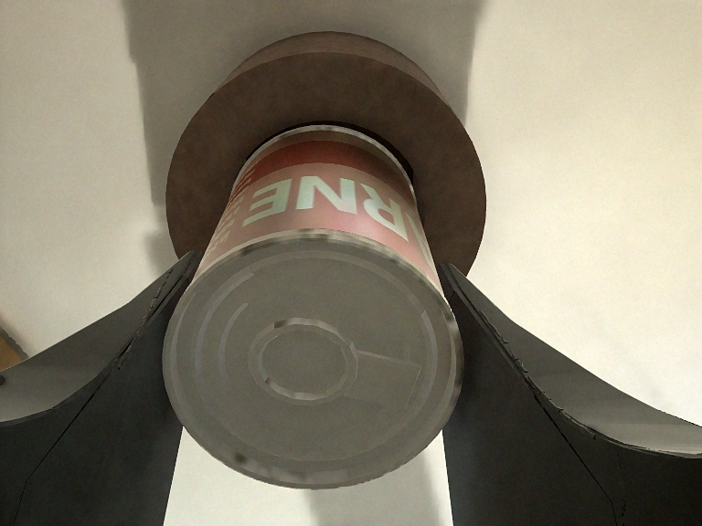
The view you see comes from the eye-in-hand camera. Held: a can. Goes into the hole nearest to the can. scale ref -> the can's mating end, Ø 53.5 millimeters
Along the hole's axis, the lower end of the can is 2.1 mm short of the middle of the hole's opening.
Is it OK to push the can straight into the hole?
Yes. It's lined up and straight, so slide it straight in.
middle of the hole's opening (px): (326, 218)
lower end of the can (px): (323, 217)
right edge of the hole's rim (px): (424, 225)
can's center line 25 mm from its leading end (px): (321, 252)
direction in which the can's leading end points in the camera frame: [-0.02, -0.41, 0.91]
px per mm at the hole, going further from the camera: 3.2
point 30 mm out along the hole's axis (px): (323, 262)
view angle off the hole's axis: 21°
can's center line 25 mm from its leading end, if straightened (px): (320, 254)
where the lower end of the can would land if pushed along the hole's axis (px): (323, 215)
